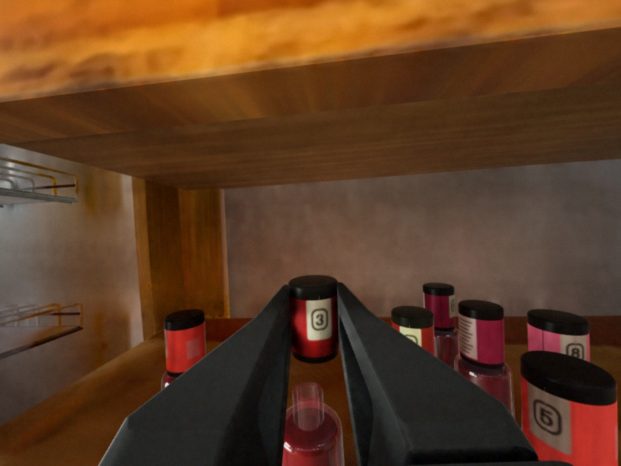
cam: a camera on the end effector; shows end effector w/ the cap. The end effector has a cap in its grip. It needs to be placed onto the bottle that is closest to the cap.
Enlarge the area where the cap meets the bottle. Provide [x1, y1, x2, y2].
[250, 250, 460, 460]
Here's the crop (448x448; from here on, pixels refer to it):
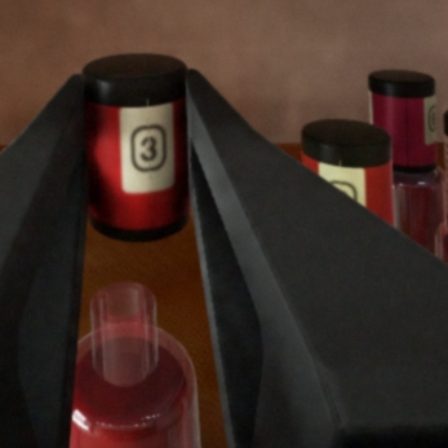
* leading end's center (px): [139, 212]
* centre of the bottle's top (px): [123, 301]
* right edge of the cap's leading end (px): [190, 210]
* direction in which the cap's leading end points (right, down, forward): [0.03, 1.00, 0.06]
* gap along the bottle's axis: 14.4 mm
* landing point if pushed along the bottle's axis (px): [142, 280]
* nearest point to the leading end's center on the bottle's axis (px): [120, 229]
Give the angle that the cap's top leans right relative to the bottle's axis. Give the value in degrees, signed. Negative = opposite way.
0.4
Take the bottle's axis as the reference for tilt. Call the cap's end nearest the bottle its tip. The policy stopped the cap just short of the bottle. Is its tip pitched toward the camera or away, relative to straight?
Its tip is pitched away from the camera.
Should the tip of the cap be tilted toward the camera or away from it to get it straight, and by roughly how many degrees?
Toward the camera, 2.8°
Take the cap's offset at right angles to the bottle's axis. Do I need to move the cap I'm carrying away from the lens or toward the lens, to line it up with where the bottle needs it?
I need to move it toward the lens.
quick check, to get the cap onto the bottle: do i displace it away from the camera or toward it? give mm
toward the camera, 6.7 mm
